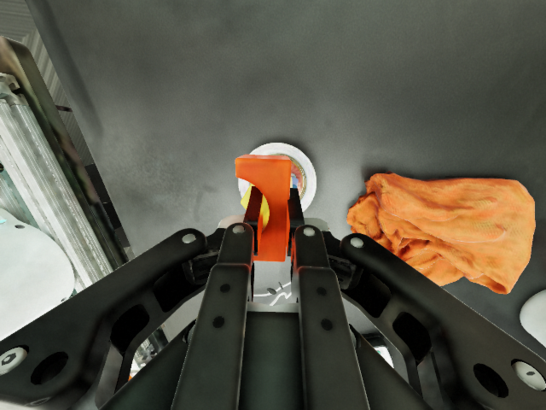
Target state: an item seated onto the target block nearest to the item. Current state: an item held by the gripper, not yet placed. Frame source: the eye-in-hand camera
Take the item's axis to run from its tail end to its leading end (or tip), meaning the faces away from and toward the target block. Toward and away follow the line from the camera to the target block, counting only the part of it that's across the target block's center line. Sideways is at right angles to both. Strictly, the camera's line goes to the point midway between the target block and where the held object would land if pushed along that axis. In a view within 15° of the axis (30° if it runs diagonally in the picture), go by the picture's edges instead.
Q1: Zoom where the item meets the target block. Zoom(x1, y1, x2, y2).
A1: zoom(160, 140, 310, 290)
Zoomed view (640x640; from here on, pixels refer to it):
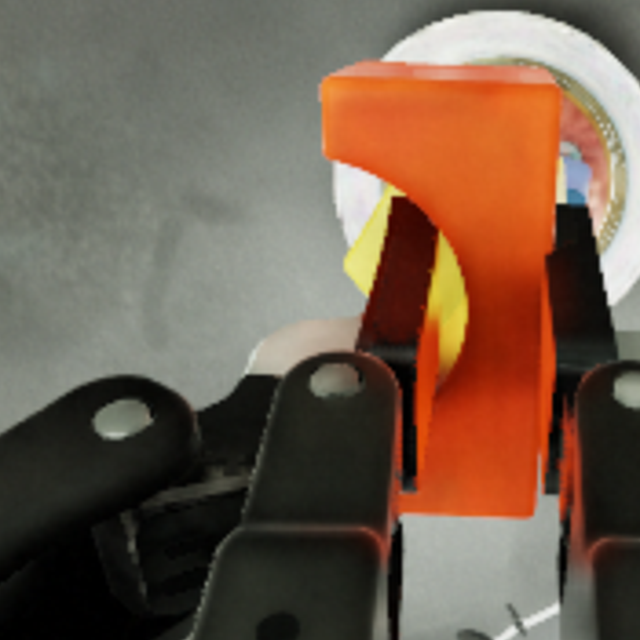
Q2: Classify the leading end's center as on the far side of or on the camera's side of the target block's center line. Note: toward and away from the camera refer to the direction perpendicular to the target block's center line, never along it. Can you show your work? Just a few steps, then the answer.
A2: Leading end at (448, 254), target block at (454, 262)
Gap along the axis ≈ 14.1 mm
Pushed straight on, it lands at (461, 233)
Its miss has a component of 28.1 px towards the camera
Scale that way ≈ 5.35 px/mm
Offset = 28.1 / 5.35 = 5.3 mm
So: Camera's side
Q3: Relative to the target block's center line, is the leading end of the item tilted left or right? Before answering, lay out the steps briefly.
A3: Leading end at (448, 254)
20 mm back along its center line: (440, 293)
If it were straight, that would be at (424, 291)
The difference has a component of 15.1 px right
At about 7.15 px/mm, that's 15.1 / 7.15 = 2.1 mm
Its tail end leans asin(2.1 / 20) = 6° that way, so its leading end points left
So: Left
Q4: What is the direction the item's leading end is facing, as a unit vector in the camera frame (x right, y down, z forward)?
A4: [0.02, -0.30, 0.95]
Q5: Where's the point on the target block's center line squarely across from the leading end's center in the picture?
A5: (441, 285)
